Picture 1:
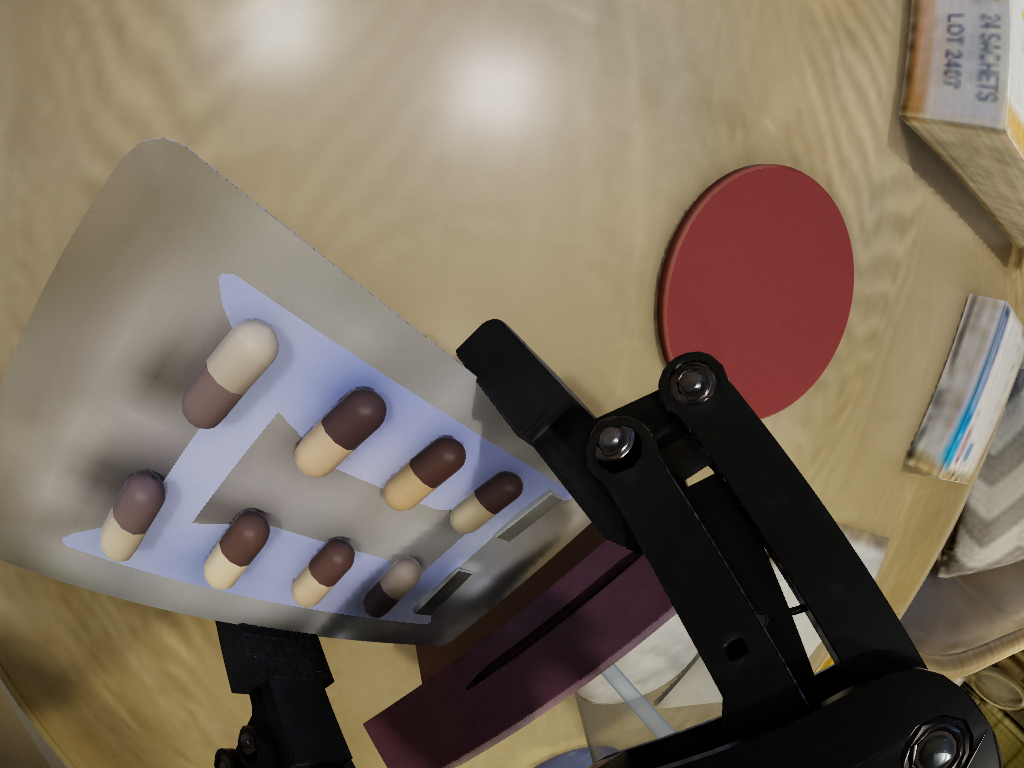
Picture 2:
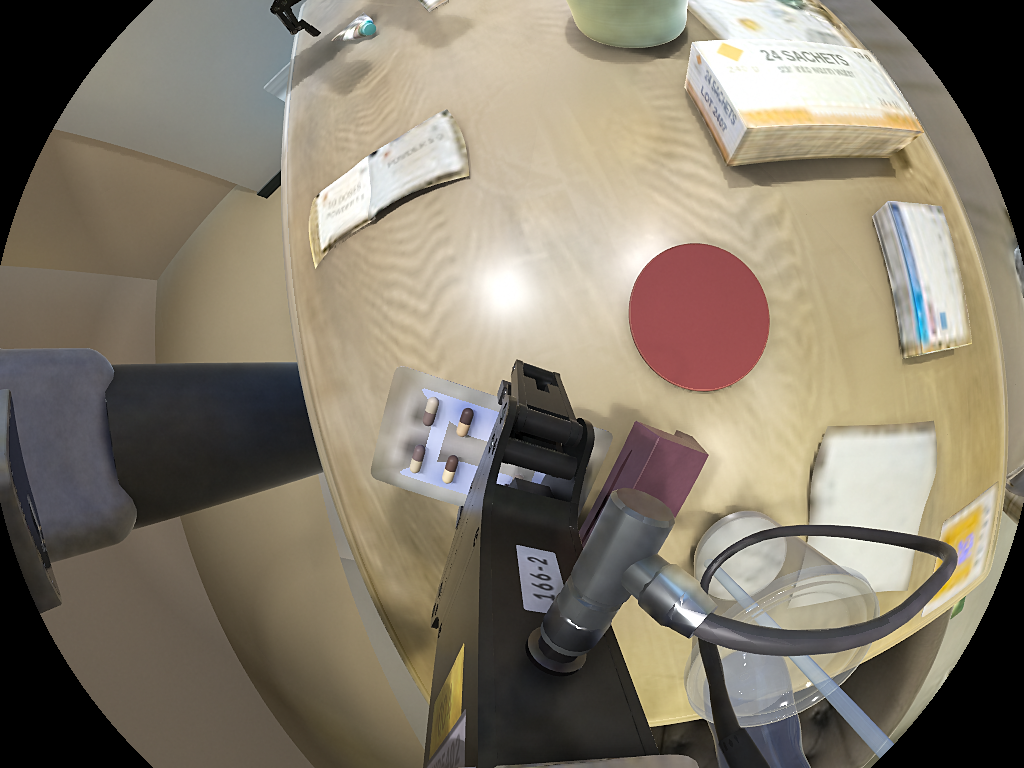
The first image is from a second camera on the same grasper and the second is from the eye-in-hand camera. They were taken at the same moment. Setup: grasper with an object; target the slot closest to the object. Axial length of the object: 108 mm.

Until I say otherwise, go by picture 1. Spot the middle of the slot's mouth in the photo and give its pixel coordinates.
[555, 619]
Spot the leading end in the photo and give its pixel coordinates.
[532, 574]
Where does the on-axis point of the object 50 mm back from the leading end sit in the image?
[381, 534]
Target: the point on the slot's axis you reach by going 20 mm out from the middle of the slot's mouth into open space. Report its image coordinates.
[522, 621]
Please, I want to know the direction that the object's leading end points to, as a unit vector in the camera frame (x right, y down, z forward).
[0.51, 0.42, 0.75]
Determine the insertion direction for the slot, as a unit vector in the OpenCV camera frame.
[0.41, 0.39, 0.82]
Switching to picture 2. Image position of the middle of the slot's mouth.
[603, 503]
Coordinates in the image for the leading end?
[592, 486]
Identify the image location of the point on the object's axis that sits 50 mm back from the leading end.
[498, 460]
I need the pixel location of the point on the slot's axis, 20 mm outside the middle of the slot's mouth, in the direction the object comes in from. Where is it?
[568, 494]
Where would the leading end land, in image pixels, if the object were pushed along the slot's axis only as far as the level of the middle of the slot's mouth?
[597, 487]
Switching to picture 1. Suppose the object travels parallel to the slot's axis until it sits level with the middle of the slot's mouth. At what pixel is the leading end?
[536, 575]
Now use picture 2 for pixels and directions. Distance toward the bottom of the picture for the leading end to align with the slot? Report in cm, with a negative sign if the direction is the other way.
+0.7
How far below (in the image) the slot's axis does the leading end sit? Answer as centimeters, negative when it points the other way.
-0.7
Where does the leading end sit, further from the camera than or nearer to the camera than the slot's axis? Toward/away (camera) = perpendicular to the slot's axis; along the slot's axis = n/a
Further
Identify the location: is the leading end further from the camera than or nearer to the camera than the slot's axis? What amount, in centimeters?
Further, 1.0 cm
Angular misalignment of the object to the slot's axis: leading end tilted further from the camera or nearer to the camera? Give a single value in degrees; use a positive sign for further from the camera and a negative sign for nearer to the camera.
-7.0
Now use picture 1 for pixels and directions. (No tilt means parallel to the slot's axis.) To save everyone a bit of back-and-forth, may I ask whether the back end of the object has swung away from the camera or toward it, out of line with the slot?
Away
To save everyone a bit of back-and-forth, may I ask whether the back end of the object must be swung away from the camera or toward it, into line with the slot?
Toward
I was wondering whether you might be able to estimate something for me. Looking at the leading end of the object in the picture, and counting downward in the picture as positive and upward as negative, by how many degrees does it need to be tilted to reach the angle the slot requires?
-2.6°
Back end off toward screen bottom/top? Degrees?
Toward screen top, 2.6°
